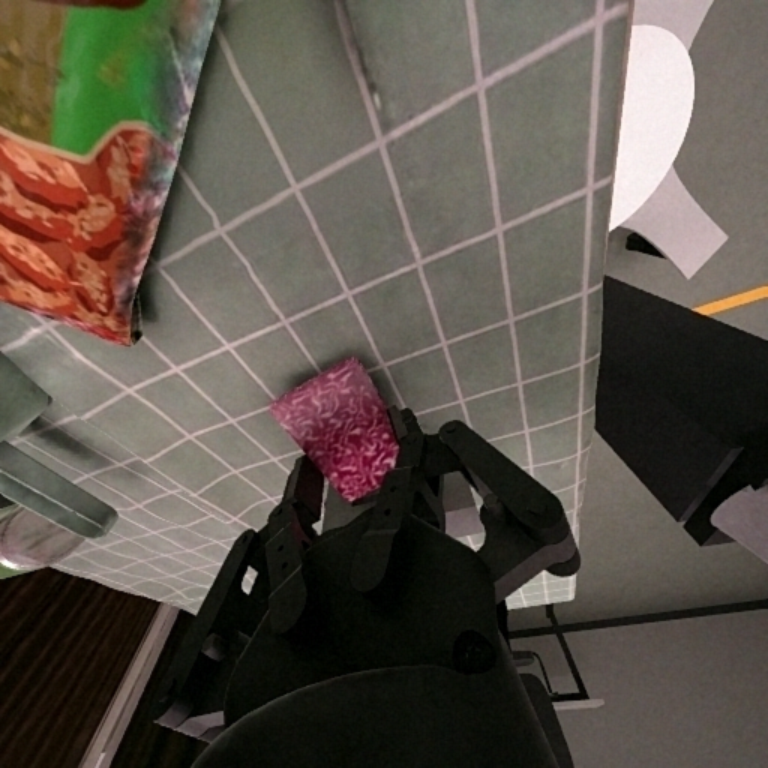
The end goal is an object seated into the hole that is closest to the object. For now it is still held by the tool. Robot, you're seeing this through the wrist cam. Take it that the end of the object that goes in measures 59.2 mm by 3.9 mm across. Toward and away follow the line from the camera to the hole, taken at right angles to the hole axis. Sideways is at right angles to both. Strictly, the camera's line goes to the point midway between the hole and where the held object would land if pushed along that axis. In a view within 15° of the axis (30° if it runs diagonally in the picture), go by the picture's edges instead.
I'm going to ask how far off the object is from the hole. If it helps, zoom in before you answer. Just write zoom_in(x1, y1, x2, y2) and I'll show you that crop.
zoom_in(280, 330, 510, 560)
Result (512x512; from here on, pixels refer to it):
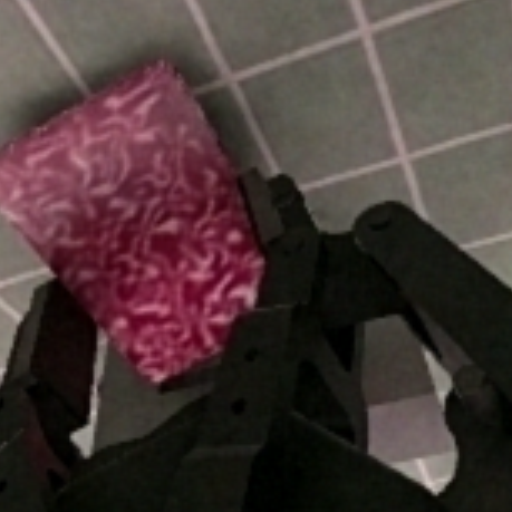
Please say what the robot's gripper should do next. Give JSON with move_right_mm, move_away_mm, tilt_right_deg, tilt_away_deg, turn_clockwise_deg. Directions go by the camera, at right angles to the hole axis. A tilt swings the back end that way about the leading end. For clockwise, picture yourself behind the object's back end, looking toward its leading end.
{"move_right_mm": -0.3, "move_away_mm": -5.8, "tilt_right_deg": 1, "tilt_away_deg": -14, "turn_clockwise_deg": 12}
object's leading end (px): [230, 340]
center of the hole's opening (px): [247, 365]
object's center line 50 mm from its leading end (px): [145, 223]
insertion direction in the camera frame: [0.36, 0.74, 0.57]
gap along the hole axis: 7.3 mm
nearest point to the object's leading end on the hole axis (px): [238, 353]
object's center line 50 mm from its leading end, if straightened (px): [163, 240]
